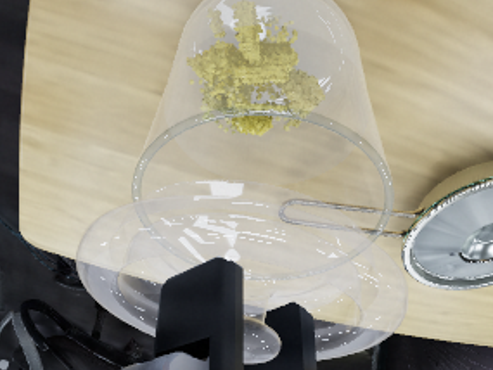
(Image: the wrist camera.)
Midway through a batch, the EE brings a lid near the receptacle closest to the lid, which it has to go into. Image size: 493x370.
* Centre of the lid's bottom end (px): (246, 254)
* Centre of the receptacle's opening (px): (261, 212)
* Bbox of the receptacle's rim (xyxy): [139, 117, 386, 277]
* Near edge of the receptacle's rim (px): (268, 116)
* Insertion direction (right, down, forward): [0.05, -0.69, 0.72]
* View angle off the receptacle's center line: 50.7 degrees
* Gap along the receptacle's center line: 23.4 mm
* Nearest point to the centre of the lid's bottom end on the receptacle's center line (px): (259, 273)
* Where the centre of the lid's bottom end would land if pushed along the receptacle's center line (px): (250, 192)

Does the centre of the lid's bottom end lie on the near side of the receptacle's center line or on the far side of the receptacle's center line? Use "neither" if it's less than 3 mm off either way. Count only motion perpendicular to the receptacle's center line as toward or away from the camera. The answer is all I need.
Near side

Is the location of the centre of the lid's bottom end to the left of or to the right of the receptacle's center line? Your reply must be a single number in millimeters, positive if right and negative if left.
-4.0

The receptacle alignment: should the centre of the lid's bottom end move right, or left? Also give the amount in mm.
4.0 mm right

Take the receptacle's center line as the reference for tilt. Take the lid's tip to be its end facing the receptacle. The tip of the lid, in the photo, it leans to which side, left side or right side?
right

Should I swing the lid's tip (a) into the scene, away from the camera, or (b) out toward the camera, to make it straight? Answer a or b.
a

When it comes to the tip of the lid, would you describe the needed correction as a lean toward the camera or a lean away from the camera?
Away
